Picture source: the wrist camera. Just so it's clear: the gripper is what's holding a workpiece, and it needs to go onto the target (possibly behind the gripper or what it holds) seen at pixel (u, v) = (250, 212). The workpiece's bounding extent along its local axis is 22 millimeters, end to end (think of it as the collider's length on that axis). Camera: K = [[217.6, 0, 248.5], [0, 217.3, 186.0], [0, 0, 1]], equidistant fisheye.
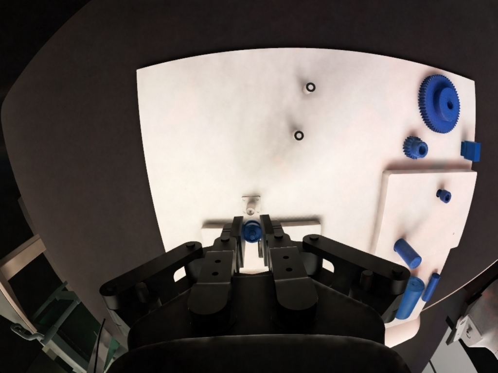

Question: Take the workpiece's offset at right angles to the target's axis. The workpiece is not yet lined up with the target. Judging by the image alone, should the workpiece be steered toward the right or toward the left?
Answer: Toward the left
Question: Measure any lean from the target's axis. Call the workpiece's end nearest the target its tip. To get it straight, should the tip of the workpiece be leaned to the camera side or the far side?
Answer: Lean it 14° to the camera side.
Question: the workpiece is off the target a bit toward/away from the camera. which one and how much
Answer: away, 2 mm
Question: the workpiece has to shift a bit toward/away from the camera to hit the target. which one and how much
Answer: toward, 2 mm
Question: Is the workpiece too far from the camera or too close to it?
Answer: Too far from the camera, by 2 mm.
